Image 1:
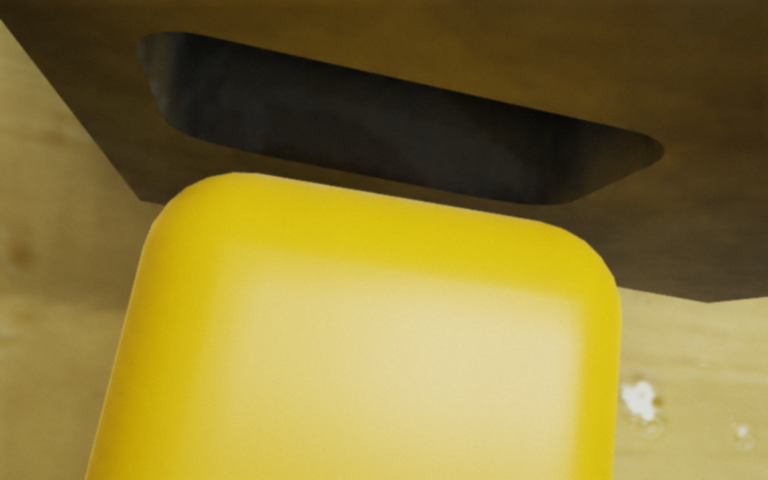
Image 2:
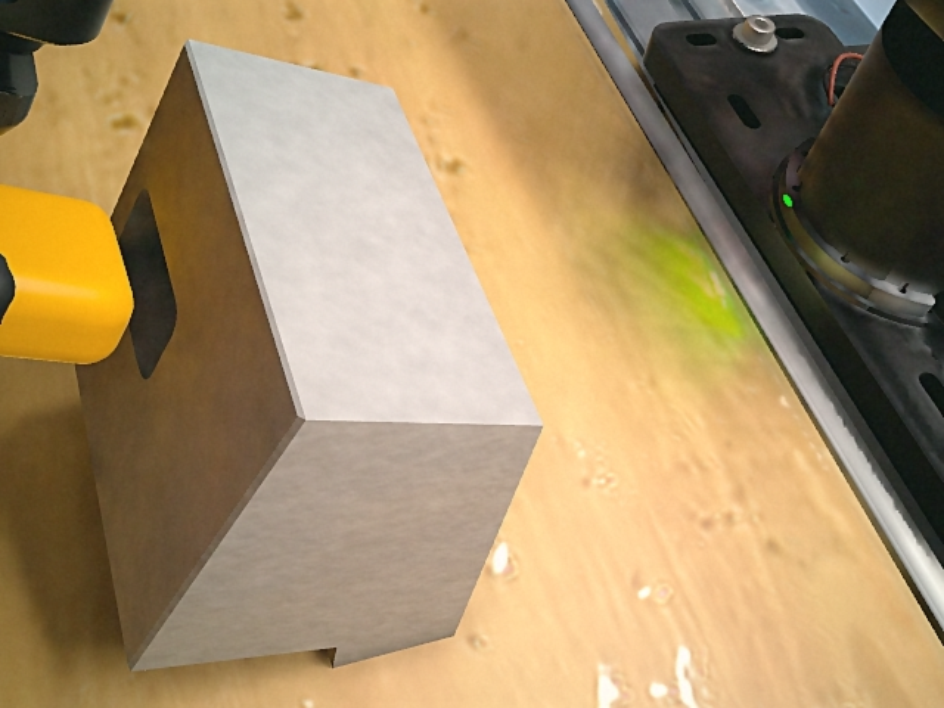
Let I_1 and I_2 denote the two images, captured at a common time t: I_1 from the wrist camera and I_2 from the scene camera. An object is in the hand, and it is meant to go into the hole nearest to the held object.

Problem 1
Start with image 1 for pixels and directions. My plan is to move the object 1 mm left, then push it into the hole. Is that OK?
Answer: No. Swing the object's rear end 3° farther from the camera, pivoting on its leading end. Roll it 7° clockwise, as seen from its rear end. Then make that move, and slide it straight in.
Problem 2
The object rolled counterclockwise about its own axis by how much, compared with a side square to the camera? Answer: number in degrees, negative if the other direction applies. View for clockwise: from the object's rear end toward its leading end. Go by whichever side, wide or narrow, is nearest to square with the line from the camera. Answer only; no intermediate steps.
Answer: -3
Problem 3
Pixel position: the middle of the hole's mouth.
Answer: (393, 140)
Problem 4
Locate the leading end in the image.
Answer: (393, 214)
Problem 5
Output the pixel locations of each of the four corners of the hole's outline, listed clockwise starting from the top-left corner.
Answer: (122, 17), (694, 144), (551, 212), (170, 137)
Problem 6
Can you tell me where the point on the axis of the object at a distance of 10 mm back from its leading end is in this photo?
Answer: (371, 357)
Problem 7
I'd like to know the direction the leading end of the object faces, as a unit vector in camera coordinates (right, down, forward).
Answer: [0.15, -0.96, 0.25]
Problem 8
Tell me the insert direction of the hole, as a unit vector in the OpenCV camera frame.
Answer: [0.14, -0.97, 0.19]
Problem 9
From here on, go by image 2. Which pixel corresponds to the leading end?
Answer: (115, 285)
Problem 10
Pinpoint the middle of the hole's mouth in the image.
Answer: (144, 283)
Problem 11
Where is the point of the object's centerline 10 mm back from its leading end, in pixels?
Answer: (57, 276)
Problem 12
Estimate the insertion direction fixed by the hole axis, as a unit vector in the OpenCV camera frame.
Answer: [0.80, 0.06, 0.60]
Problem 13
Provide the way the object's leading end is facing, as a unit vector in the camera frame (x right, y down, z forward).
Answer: [0.78, 0.11, 0.62]
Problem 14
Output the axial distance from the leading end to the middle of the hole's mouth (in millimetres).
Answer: 5
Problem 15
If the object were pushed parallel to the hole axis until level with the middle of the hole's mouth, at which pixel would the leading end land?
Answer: (144, 288)
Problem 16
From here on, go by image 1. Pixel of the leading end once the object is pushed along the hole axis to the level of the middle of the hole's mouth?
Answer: (403, 143)
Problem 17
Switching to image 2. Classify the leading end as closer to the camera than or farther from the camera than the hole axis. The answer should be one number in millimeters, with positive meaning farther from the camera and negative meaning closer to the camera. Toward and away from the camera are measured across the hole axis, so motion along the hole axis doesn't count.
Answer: 0
